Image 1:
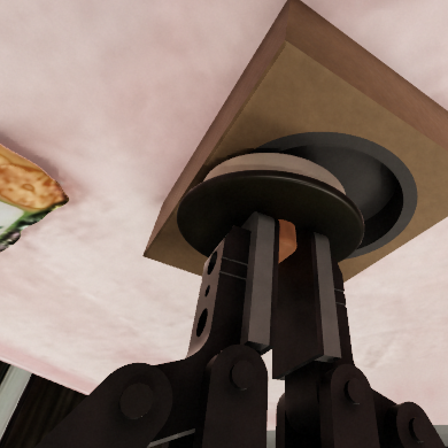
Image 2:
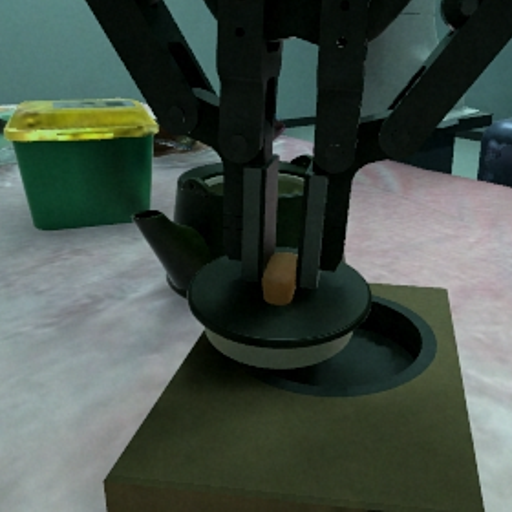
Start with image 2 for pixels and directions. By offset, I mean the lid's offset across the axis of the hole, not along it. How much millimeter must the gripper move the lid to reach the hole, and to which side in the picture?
18 mm to the right
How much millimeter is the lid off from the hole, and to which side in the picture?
18 mm to the left
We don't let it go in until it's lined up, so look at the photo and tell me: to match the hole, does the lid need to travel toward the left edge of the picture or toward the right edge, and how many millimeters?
Toward the right edge, 18 mm
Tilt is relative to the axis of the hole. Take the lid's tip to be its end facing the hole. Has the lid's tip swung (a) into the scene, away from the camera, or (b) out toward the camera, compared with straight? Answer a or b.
a
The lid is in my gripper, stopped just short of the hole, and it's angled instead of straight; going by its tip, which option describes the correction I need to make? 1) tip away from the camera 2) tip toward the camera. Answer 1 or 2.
2
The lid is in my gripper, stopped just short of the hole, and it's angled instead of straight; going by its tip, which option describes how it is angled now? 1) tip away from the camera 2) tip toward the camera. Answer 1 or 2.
1
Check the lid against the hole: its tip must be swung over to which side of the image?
Right
